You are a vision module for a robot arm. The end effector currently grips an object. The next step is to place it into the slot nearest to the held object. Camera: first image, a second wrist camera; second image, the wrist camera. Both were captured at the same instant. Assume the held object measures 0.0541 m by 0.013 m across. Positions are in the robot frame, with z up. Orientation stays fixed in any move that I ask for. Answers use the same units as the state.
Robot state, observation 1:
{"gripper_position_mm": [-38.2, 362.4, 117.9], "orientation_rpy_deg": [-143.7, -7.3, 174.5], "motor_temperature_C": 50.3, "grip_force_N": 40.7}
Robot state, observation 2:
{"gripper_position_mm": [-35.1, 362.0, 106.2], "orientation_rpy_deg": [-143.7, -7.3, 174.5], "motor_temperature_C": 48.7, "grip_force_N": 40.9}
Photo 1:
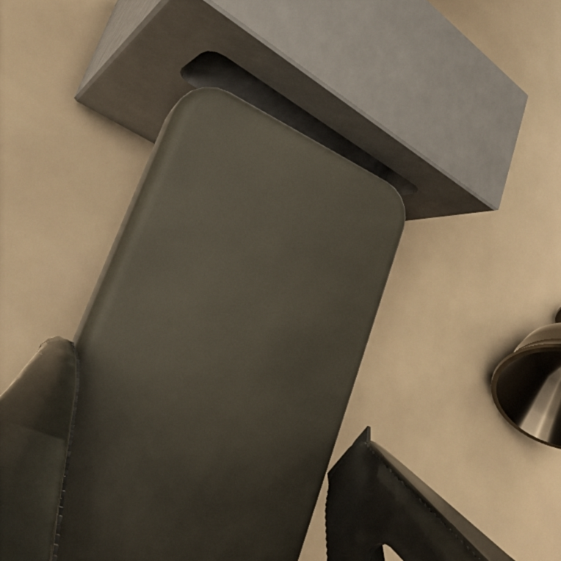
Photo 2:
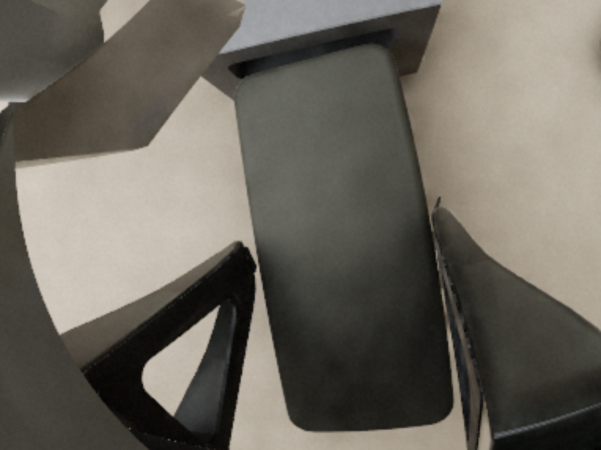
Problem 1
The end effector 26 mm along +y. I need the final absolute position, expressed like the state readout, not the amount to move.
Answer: [-35.1, 388.0, 106.2]
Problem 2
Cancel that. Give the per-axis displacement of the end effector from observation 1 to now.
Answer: [3.1, -0.4, -11.7]
